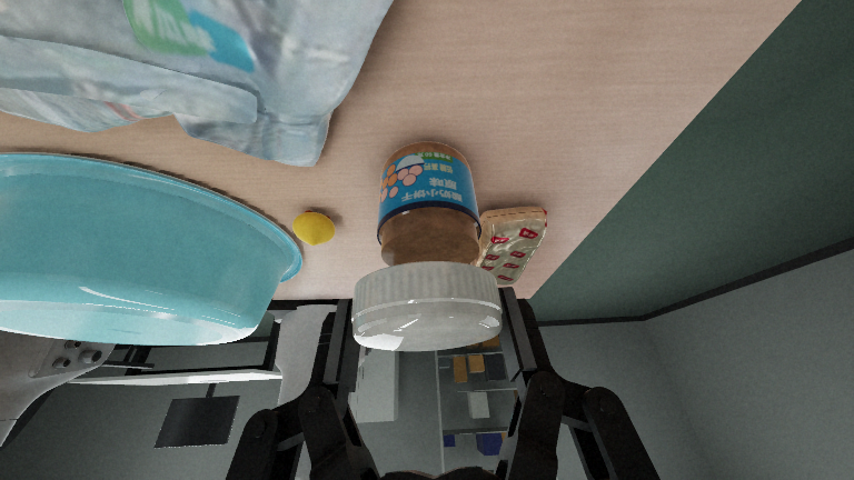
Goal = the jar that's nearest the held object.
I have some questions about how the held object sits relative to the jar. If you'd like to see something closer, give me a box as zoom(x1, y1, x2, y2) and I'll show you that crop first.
zoom(200, 100, 530, 430)
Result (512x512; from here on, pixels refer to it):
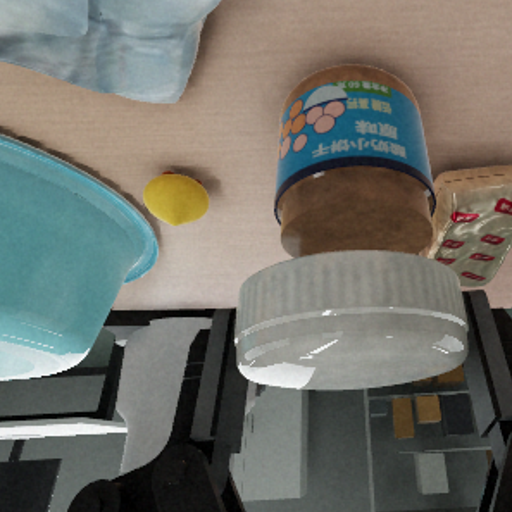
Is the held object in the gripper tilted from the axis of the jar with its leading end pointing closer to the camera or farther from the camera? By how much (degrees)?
Closer, 0.9°
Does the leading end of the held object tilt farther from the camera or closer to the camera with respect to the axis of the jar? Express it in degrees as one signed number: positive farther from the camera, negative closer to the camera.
-0.9
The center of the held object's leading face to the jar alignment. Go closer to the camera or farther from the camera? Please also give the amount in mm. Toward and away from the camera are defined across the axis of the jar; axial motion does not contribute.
Farther, 22 mm
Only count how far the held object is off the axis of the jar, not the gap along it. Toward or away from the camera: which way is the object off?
Toward the camera
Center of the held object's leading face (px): (349,294)
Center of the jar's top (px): (356,241)
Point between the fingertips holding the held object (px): (350,310)
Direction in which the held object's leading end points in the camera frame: [-0.06, -0.87, 0.49]
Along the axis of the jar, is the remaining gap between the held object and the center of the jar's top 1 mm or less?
No
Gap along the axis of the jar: 31 mm
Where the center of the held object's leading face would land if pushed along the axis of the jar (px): (345,214)
